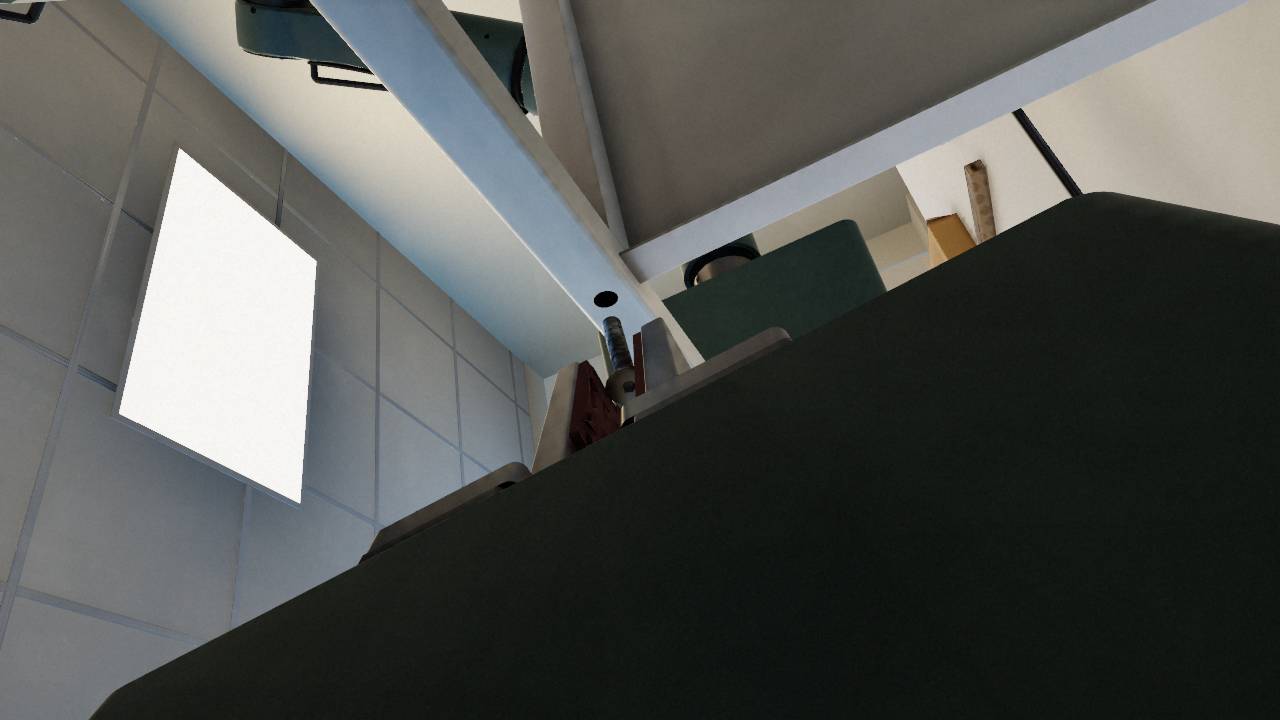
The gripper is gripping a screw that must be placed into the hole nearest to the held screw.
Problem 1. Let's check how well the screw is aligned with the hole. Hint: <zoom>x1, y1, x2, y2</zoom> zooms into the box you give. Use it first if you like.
<zoom>500, 220, 750, 470</zoom>
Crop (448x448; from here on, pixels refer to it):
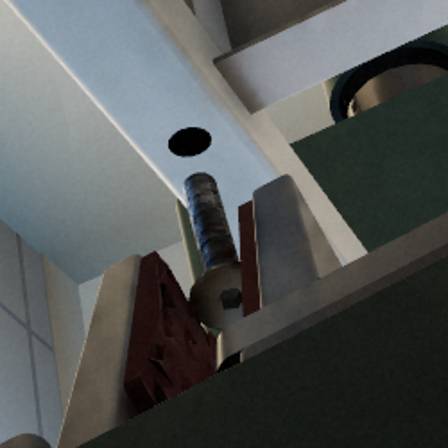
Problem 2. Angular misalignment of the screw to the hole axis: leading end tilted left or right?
left
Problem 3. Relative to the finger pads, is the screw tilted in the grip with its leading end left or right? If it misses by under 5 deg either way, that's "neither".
neither
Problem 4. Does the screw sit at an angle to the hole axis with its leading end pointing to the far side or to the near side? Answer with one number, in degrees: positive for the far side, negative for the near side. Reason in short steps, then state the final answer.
If it were straight, the screw would be seen about 50° from end-on
It's seen about 35° from end-on
Its tail end leans 50 - 35 = 15° to the near side, so its leading end points to the far side
=> 15
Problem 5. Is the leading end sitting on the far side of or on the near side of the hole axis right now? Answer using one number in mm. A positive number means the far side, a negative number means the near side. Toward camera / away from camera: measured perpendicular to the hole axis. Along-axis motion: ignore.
-3.9
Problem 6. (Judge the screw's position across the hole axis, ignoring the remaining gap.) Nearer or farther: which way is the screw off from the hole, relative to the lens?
Nearer
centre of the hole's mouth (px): (189, 142)
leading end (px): (198, 184)
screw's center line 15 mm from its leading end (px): (216, 248)
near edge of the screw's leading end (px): (195, 170)
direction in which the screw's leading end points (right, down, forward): [-0.18, -0.59, 0.79]
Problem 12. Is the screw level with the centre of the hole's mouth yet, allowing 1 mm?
no
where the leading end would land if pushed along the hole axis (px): (186, 124)
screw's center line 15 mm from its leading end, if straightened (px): (216, 270)
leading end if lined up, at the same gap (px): (202, 201)
